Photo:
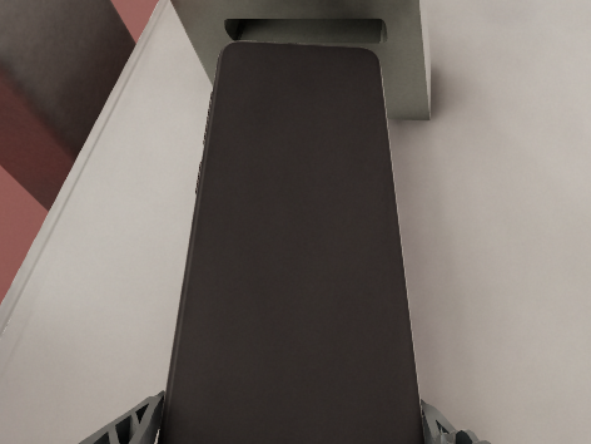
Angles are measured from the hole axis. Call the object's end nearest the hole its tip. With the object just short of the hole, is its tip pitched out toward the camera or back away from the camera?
Back away from the camera

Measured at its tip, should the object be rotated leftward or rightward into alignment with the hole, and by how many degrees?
Rightward, 10°

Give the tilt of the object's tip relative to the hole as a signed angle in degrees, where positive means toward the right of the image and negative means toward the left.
-10°

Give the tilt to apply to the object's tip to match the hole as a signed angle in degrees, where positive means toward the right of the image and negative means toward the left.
+10°

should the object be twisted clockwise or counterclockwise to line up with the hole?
counterclockwise
